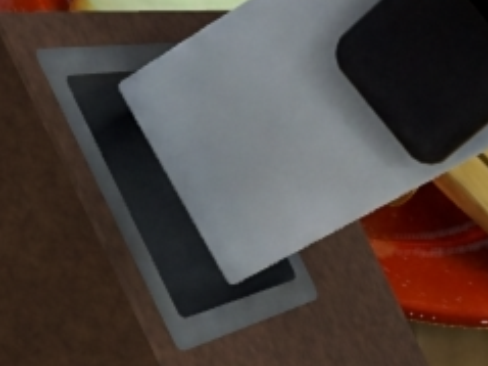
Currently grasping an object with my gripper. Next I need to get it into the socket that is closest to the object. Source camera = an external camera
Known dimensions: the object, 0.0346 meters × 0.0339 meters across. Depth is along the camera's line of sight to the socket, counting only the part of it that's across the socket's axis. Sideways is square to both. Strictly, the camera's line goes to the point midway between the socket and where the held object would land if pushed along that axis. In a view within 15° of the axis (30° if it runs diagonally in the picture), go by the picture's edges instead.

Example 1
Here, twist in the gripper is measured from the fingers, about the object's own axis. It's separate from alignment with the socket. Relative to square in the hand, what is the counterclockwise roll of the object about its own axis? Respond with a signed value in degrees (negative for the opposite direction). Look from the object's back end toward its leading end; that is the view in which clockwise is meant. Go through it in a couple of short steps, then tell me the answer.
Across its leading end, its midline runs from [165, 68] to [271, 259]
Square in the fingers, that would run from [163, 68] to [273, 258]
So it's rolled about 2° clockwise
So: -2
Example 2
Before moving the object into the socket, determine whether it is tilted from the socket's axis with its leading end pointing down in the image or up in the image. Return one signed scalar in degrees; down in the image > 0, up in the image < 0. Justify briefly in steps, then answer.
Leading end at [218, 164]
20 mm back along its center line: [318, 106]
If it were straight, that would be at [317, 106]
The difference has a component of 0.0 px up in the image
At about 6.61 px/mm, that's 0.0 / 6.61 = 0.0 mm
Its back end leans asin(0.0 / 20) = 0° that way
So: 0
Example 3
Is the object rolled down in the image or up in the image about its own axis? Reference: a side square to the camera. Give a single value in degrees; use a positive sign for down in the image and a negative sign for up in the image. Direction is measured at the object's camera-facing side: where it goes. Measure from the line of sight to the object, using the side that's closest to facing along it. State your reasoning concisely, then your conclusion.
Across its leading end, its midline runs from [165, 68] to [271, 259]
Square to the camera, that would run from [163, 68] to [273, 258]
So it's rolled about 2° up in the image
So: -2
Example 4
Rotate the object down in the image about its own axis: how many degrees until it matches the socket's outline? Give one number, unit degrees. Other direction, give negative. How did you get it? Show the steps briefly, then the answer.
Across its leading end, its midline runs from [165, 68] to [271, 259]
Matched to the socket, that would run from [171, 66] to [265, 262]
So it's rolled about 7° down in the image
So: -7
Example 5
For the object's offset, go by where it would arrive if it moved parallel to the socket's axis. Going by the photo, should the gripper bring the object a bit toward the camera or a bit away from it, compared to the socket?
A bit toward the camera, 8.0 mm.
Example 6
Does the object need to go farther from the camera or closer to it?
Closer to the camera, by 8.0 mm.
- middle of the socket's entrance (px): [189, 184]
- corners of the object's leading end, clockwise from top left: [113, 85], [210, 53], [310, 234], [228, 288]
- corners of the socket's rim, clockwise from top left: [63, 75], [196, 66], [297, 278], [181, 319]
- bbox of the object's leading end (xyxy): [113, 53, 310, 288]
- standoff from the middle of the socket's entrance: 2.0 mm
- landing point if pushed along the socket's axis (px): [209, 170]
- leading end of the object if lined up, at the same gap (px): [198, 178]
